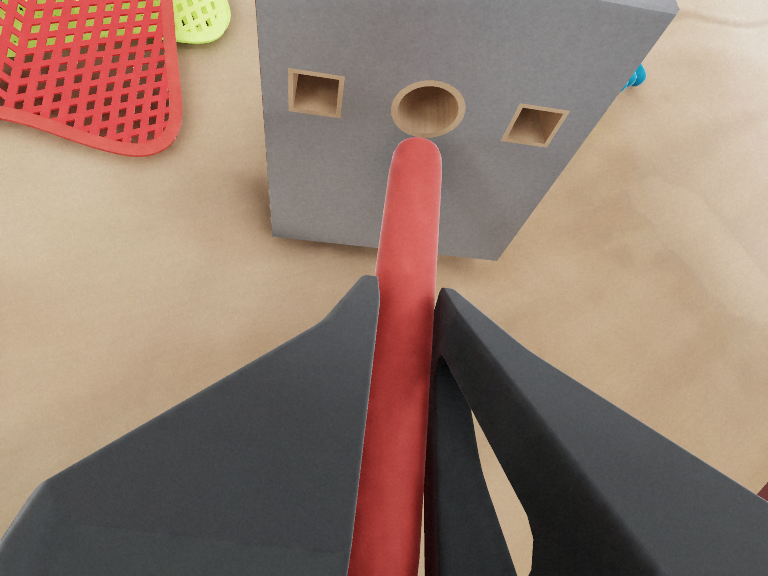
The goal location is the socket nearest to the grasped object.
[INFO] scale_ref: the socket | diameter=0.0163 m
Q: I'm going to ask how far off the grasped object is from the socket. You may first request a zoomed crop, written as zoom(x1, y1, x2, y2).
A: zoom(270, 10, 580, 320)
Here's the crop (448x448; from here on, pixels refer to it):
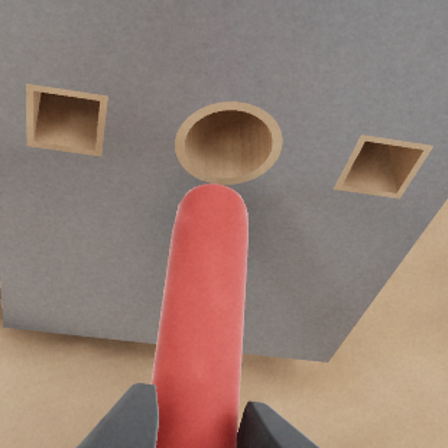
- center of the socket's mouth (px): [228, 145]
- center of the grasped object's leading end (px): [213, 206]
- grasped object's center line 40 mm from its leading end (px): [194, 403]
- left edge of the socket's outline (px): [184, 147]
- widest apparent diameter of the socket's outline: 88 px
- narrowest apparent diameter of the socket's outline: 67 px
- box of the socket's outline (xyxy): [184, 110, 272, 178]
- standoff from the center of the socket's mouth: 15 mm
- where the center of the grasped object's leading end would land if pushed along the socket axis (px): [212, 146]

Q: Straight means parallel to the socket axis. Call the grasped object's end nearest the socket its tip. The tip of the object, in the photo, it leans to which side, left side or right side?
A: right

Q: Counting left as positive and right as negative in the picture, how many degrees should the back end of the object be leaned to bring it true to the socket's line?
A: -4°

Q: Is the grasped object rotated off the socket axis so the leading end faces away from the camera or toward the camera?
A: away

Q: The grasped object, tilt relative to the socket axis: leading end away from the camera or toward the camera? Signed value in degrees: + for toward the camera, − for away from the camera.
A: -2
